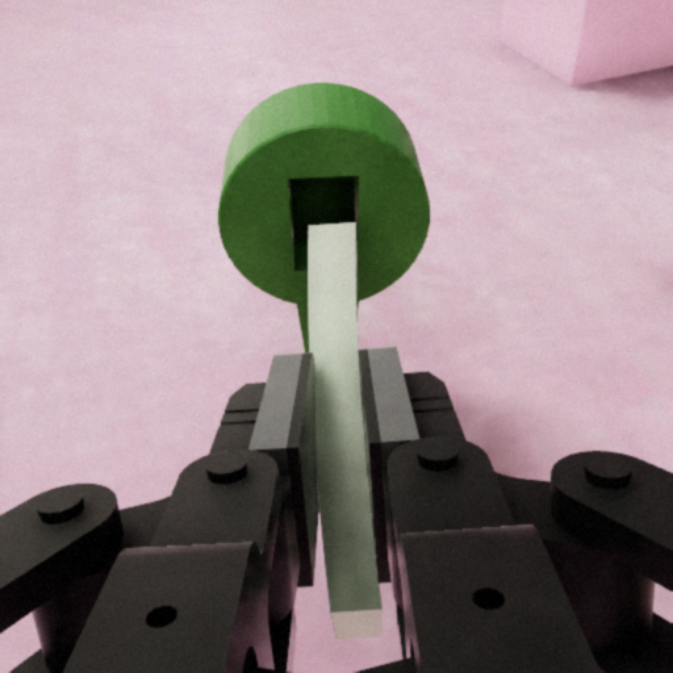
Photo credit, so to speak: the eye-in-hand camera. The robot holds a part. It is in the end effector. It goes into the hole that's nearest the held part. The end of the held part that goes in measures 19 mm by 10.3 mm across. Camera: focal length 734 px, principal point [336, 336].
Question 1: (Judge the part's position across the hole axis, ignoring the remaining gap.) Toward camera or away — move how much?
1.7 mm toward the camera.
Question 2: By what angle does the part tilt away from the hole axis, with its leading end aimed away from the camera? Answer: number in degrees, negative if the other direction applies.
-15.4
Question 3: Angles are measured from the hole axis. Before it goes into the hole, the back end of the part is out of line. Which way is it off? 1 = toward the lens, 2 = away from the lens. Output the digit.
2
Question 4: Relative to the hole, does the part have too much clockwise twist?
No.
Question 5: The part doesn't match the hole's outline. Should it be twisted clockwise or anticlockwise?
clockwise
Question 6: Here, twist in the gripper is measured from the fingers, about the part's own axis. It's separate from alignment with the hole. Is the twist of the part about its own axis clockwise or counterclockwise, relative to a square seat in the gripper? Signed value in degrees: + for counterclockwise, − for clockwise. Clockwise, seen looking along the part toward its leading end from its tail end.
-1.0
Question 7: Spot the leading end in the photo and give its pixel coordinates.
[333, 253]
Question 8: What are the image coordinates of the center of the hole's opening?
[324, 225]
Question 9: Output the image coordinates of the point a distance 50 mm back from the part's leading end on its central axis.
[347, 471]
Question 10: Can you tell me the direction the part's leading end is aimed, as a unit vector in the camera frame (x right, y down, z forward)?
[-0.05, -0.83, 0.55]
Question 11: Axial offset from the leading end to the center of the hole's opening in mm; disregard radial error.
8.8 mm
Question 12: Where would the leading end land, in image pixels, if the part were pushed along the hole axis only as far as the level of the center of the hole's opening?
[332, 231]
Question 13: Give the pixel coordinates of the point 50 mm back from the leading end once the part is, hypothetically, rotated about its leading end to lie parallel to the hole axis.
[348, 428]
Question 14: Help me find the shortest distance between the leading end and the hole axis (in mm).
2.3 mm
